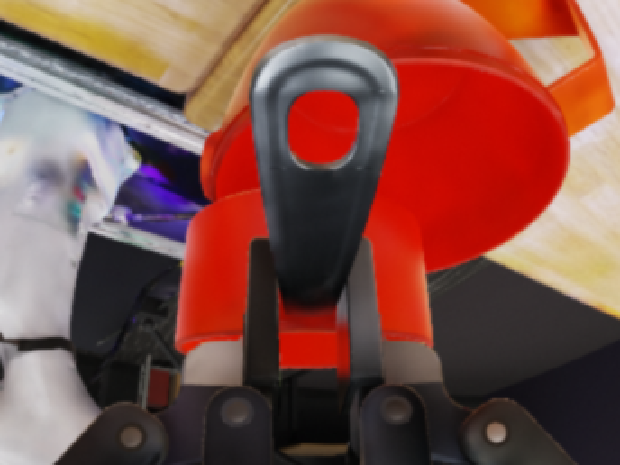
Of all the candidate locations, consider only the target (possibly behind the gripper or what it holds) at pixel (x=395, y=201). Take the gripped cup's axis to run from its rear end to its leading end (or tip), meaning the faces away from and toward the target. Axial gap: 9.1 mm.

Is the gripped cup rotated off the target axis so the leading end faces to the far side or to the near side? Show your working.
If it were straight, the gripped cup would be seen about 60° from end-on
It's seen about 68° from end-on
Its rear end leans 68 - 60 = 8° to the far side, so its leading end points to the near side
=> near side
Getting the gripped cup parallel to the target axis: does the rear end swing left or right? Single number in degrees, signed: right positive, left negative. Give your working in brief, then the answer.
Leading end at (303, 236)
30 mm back along its center line: (303, 314)
If it were straight, that would be at (304, 310)
The difference has a component of 2.4 px left
At about 2.85 px/mm, that's 2.4 / 2.85 = 0.8 mm
Its rear end leans asin(0.8 / 30) = 2° that way, so its leading end points right
=> +2
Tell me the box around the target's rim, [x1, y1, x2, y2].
[217, 64, 564, 278]
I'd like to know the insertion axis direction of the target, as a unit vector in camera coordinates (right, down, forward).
[0.01, -0.80, 0.60]
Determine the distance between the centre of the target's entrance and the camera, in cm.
18.8 cm
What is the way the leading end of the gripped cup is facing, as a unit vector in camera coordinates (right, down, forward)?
[0.01, -0.88, 0.47]
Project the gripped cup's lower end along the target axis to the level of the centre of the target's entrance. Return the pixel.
(303, 215)
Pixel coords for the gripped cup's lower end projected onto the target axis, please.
(398, 222)
